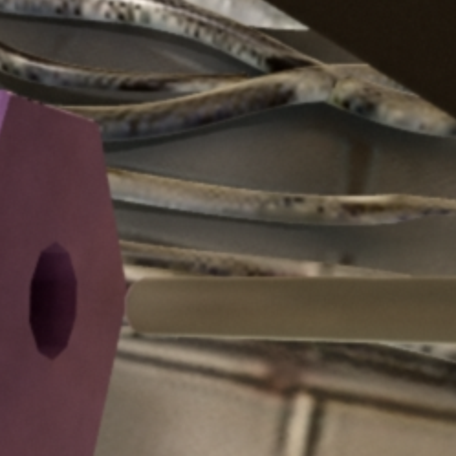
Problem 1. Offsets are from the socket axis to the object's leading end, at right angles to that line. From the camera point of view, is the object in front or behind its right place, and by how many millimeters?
Behind, 2.6 mm
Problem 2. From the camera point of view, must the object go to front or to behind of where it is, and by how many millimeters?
To front, 2.6 mm
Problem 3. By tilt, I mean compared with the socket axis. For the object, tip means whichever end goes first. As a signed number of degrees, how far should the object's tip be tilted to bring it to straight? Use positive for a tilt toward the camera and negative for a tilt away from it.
+11°
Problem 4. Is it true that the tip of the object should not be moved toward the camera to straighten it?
No
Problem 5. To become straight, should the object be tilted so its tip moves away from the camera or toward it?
It should be tilted so its tip moves toward the camera.
